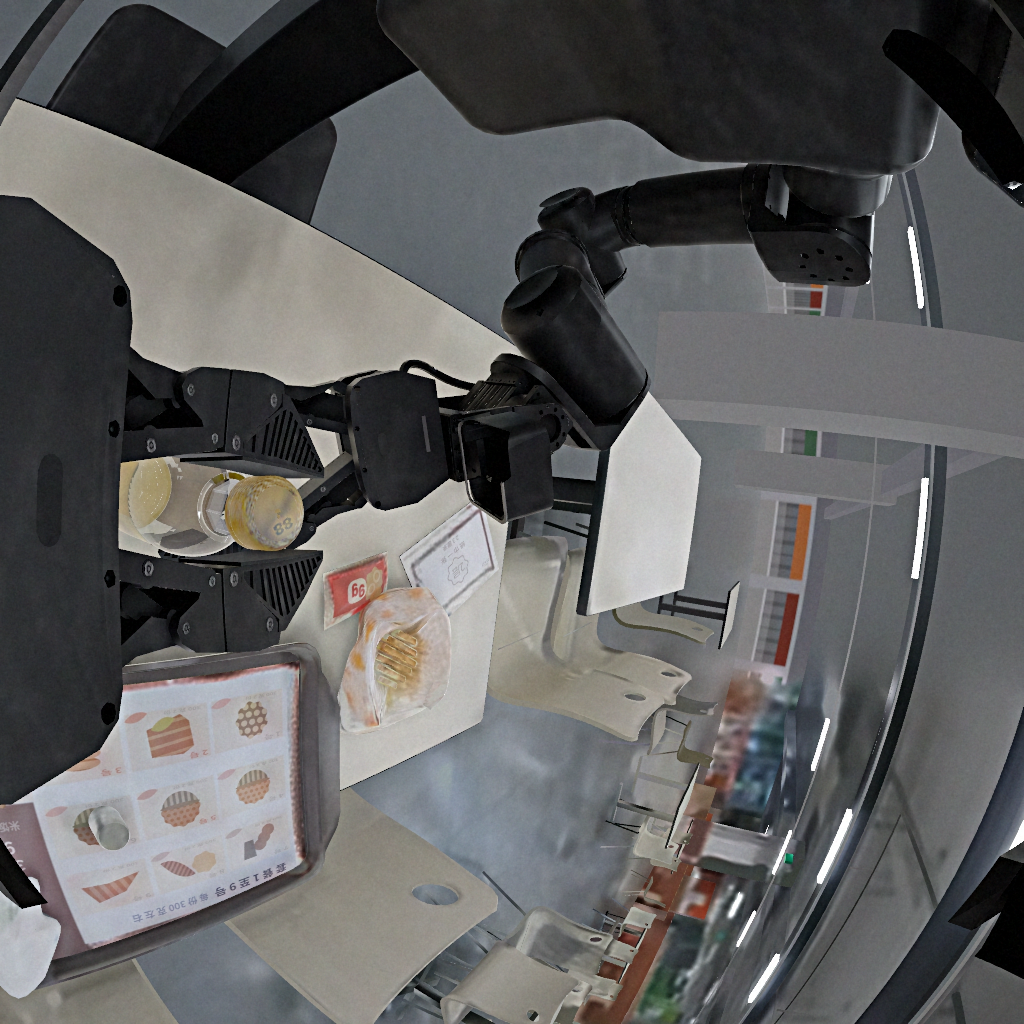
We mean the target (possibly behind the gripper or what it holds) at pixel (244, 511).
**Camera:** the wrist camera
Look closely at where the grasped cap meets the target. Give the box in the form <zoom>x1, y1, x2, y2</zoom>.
<zoom>170, 470, 300, 600</zoom>
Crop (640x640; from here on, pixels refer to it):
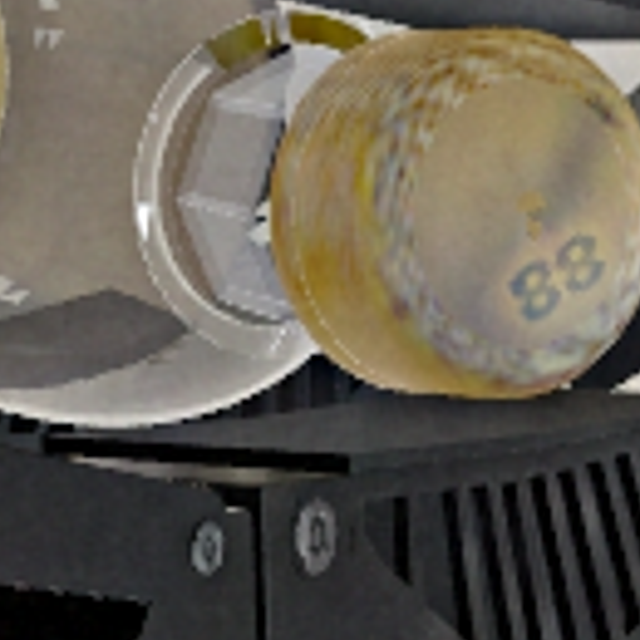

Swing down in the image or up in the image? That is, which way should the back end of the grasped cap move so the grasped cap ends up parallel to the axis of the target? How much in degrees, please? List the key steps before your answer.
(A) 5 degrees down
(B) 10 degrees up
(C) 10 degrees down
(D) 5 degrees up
Leading end at [417, 210]
10 mm back along its center line: [479, 212]
If it were straight, that would be at [477, 222]
The difference has a component of 10.5 px up in the image
At about 12.14 px/mm, that's 10.5 / 12.14 = 0.9 mm
Its back end leans asin(0.9 / 10) = 5° that way, so its leading end points down in the image
Answer: A

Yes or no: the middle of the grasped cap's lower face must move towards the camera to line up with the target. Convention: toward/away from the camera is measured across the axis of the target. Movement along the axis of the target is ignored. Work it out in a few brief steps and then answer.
Leading end at [417, 210], target at [364, 204]
Gap along the axis ≈ 5.4 mm
Pushed straight on, it lands at [386, 204]
Its miss has a component of 22.2 px away from the camera
Scale that way ≈ 9.55 px/mm
Offset = 22.2 / 9.55 = 2.3 mm
Answer: Yes
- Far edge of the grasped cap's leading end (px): [556, 238]
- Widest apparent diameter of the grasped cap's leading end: 360 px
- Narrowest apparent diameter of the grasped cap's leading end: 291 px
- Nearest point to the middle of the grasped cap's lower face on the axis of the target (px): [394, 210]
